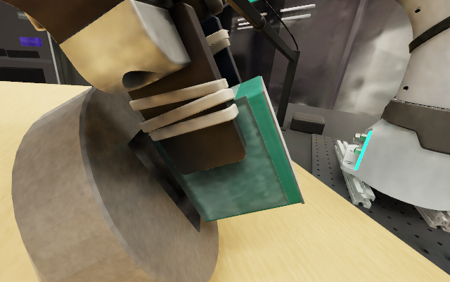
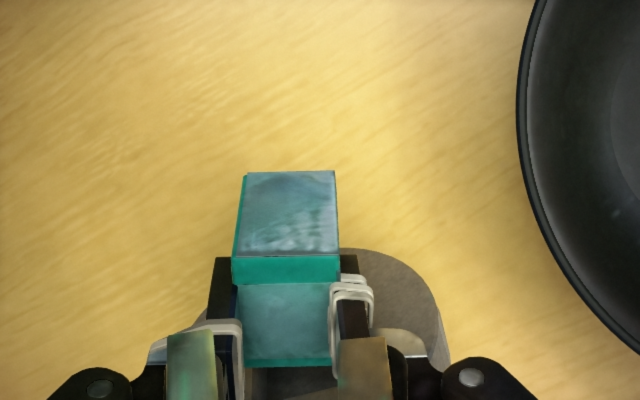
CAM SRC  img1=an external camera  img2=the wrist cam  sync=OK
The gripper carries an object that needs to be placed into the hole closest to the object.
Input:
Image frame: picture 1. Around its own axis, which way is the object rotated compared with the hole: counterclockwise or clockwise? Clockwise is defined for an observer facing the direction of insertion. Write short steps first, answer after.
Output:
Across its leading end, its midline runs from (165, 120) to (212, 198)
Matched to the hole, that would run from (164, 121) to (212, 197)
So it's rolled about 2° clockwise
So: Clockwise
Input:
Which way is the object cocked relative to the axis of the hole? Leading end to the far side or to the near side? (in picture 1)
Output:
Far side
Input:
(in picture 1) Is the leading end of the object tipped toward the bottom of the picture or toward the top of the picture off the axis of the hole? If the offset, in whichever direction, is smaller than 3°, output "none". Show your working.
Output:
Leading end at (191, 163)
30 mm back along its center line: (261, 140)
If it were straight, that would be at (257, 130)
The difference has a component of 10.7 px toward the bottom of the picture
At about 2.67 px/mm, that's 10.7 / 2.67 = 4.0 mm
Its back end leans asin(4.0 / 30) = 8° that way, so its leading end points toward the top of the picture
So: Up
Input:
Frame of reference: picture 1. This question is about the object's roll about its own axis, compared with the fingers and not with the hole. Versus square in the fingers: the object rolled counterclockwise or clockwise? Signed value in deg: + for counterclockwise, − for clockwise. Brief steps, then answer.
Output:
Across its leading end, its midline runs from (165, 120) to (212, 198)
Square in the fingers, that would run from (164, 121) to (212, 198)
So it's rolled about 1° clockwise
So: -1
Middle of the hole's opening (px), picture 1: (174, 171)
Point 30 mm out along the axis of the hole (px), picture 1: (239, 138)
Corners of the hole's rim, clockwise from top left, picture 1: (152, 116), (200, 186), (200, 234), (127, 144)
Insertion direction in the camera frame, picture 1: [-0.89, 0.45, 0.08]
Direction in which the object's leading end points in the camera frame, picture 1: [-0.90, 0.31, 0.31]
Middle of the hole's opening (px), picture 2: (301, 337)
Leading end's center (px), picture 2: (293, 318)
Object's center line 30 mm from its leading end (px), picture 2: (288, 233)
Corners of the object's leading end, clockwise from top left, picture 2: (252, 276), (337, 274), (341, 368), (242, 370)
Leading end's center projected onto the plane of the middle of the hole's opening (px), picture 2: (301, 337)
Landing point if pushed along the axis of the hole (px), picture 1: (174, 171)
